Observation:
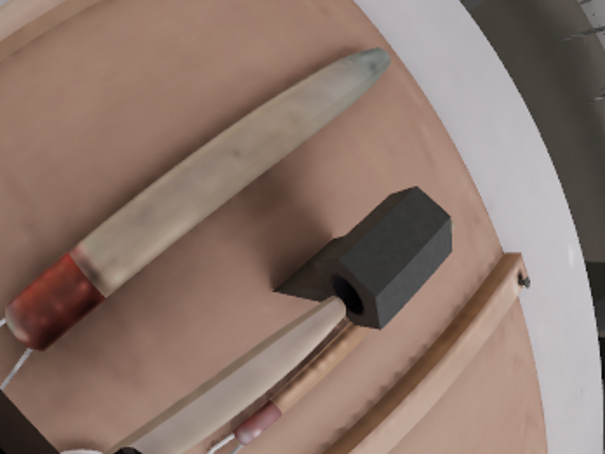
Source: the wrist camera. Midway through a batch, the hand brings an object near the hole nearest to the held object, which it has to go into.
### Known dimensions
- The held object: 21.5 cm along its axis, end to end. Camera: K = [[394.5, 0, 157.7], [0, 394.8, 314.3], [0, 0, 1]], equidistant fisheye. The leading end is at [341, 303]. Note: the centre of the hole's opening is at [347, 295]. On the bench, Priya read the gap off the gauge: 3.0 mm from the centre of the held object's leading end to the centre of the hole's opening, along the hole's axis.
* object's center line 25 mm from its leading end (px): [278, 355]
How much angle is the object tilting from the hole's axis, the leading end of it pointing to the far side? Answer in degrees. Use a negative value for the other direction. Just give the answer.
-6
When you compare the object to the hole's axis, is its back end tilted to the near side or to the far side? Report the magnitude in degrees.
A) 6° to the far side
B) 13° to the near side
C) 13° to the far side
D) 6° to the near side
A
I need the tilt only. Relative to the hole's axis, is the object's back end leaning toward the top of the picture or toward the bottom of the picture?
up
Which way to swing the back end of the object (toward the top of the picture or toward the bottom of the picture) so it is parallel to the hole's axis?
down
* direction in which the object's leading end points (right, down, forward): [0.79, -0.61, -0.09]
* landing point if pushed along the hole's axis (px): [348, 297]
